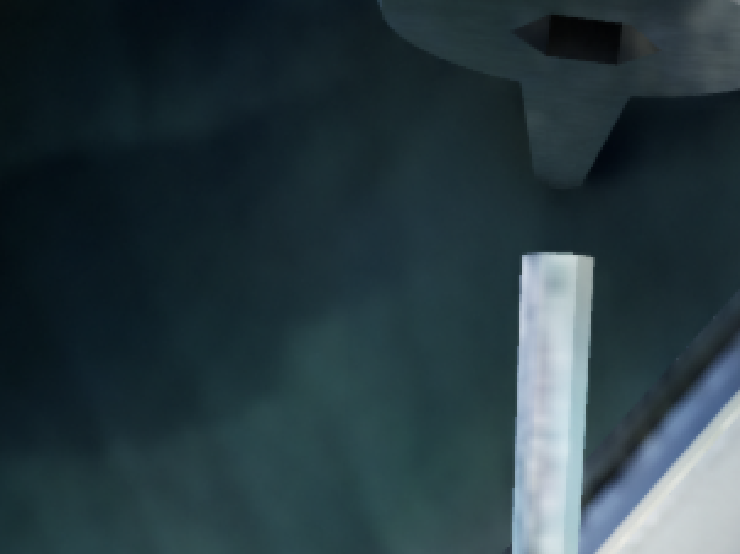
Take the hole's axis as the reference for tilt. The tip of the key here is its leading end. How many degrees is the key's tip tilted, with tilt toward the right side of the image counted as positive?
-4°
